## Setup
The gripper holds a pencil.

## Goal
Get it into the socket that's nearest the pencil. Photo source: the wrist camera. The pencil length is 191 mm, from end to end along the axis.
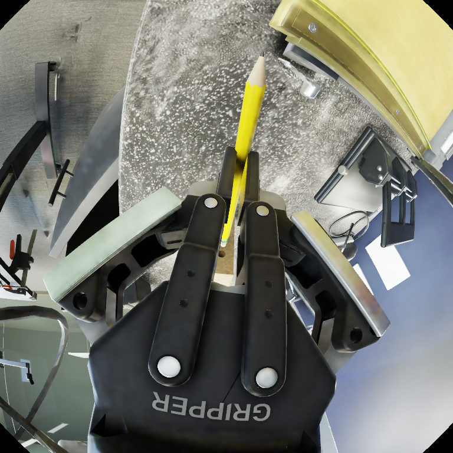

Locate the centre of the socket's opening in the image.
[221, 254]

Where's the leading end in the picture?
[223, 244]

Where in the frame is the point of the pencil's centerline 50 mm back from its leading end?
[227, 224]

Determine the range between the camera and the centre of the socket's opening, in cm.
23.8 cm

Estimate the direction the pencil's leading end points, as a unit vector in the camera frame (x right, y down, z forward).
[-0.09, 0.43, 0.90]

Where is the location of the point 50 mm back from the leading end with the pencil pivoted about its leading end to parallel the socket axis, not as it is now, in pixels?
[228, 215]

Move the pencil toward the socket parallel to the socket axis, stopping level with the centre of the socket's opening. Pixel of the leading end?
[221, 251]

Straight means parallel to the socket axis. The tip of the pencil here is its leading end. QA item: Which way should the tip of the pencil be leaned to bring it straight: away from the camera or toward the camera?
The tip should be leaned 11° toward the camera.

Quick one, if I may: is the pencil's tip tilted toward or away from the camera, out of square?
Away
